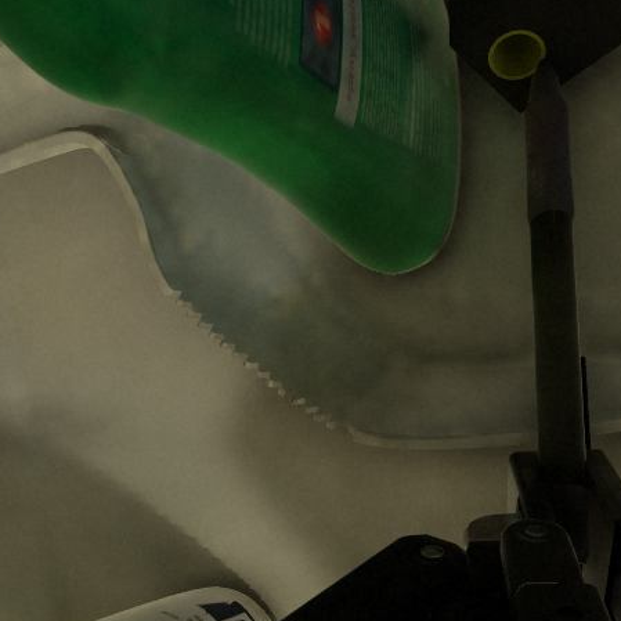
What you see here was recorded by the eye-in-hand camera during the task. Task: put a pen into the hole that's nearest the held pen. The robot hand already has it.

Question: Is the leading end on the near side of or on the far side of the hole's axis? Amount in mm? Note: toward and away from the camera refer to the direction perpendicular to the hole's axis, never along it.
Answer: 1.7 mm to the far side
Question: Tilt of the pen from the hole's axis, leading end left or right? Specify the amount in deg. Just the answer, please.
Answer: 1° right
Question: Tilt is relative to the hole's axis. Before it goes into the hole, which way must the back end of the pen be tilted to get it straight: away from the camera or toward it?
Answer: The back end must be tilted 2° away from the camera.
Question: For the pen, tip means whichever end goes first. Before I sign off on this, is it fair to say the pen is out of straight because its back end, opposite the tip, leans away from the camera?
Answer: No
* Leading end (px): (543, 62)
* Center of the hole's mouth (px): (516, 55)
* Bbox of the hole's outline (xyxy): [492, 34, 541, 76]
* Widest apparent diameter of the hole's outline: 50 px
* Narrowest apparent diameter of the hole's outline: 41 px
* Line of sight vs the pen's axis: 42°
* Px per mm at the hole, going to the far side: 3.4
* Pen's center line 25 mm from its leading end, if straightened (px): (548, 146)
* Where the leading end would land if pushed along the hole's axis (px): (543, 57)
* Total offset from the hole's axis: 6.9 mm
